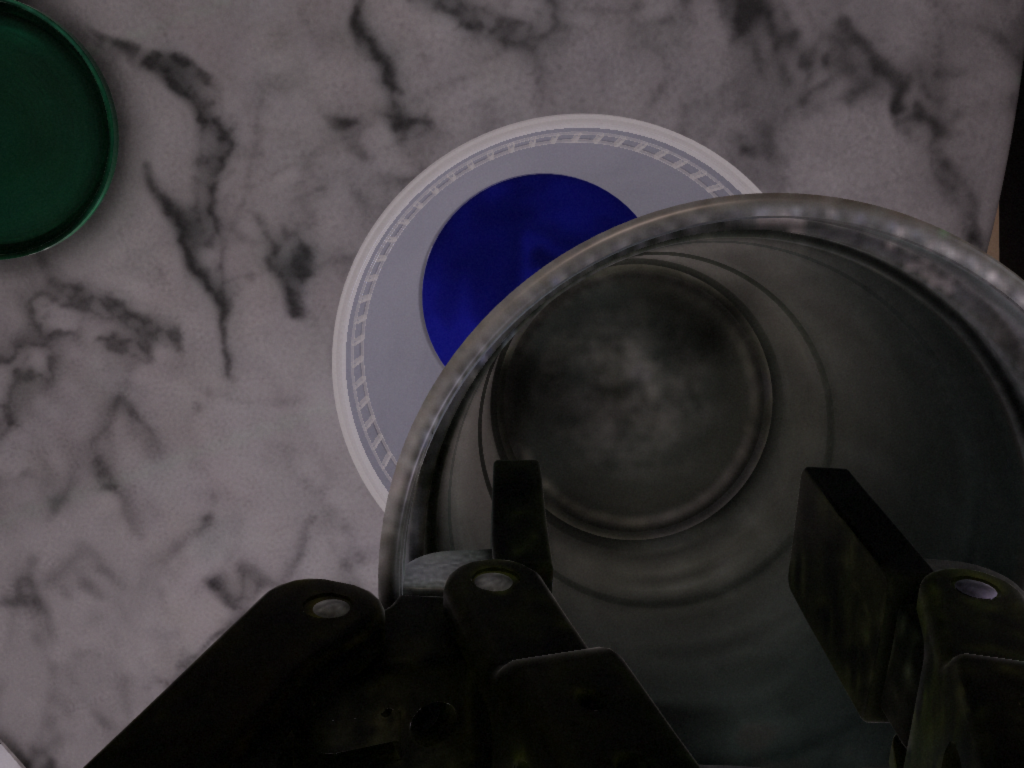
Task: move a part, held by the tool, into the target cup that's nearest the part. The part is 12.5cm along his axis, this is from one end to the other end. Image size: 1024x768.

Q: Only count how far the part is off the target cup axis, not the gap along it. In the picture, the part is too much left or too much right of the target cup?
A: Too much right
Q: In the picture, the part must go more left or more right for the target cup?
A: More left
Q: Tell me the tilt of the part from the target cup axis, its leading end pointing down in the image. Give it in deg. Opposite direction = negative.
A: 1
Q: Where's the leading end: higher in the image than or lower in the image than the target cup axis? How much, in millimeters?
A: lower, 7.7 mm
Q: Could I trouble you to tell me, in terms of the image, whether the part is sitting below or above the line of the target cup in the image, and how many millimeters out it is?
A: Below, 7.7 mm
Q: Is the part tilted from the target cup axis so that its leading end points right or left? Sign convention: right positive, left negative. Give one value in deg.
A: 1
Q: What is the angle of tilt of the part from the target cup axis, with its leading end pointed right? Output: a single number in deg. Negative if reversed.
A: 1
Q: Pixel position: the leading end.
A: [633, 401]
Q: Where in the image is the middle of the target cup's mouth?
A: [581, 369]
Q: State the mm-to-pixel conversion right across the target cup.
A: 4.3
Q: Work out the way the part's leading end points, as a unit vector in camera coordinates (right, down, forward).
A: [-0.03, -0.18, 0.98]
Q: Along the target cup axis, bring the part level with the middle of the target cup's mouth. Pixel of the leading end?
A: [633, 400]
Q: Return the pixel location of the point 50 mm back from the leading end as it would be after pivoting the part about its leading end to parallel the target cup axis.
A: [674, 460]
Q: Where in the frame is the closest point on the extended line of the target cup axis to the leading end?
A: [581, 370]
